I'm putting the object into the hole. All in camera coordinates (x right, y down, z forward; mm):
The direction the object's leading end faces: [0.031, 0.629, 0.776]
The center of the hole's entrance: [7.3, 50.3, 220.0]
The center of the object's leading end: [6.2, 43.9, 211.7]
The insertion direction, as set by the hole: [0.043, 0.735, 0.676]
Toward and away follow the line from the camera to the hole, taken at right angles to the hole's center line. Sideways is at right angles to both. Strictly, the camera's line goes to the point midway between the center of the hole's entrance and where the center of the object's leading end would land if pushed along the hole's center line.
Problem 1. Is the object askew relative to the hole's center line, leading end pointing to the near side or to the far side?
far side

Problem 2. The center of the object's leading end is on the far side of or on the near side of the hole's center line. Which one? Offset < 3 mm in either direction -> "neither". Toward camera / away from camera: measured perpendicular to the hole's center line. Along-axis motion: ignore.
neither

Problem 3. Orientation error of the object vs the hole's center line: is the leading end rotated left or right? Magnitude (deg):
1 deg left

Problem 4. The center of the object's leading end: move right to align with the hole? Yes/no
yes
